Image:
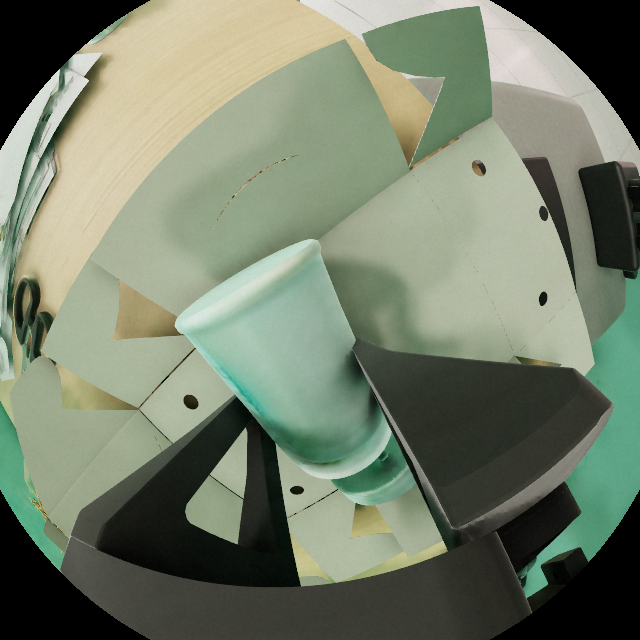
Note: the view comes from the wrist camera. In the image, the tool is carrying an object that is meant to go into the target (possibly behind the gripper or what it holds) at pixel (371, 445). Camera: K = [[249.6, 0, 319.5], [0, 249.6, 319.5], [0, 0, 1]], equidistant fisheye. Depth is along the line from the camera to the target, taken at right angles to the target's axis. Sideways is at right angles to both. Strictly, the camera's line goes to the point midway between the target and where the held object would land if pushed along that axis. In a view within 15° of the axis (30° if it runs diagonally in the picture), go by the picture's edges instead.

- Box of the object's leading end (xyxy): [293, 393, 392, 479]
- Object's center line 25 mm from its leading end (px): x=315, y=395
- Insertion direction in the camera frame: [0.63, 0.75, 0.19]
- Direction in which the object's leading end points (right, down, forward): [0.43, 0.82, 0.38]
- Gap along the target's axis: 0.015 m
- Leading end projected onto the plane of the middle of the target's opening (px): x=360, y=450
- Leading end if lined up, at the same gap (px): x=352, y=426
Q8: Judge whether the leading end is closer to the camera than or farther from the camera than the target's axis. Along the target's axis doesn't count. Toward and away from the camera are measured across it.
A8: Farther
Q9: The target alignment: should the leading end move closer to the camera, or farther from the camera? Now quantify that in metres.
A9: 0.004 m closer
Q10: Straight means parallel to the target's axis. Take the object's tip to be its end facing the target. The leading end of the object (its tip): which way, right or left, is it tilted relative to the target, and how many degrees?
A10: Left, 8°
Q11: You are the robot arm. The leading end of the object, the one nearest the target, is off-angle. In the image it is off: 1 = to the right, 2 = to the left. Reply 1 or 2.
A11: 2
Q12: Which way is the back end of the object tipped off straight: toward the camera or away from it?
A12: The back end is tipped toward the camera.
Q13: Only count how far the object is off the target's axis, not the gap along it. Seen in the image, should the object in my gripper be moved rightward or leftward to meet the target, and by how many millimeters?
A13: Rightward, 5 mm
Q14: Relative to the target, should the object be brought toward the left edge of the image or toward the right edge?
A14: It should be brought toward the right edge.
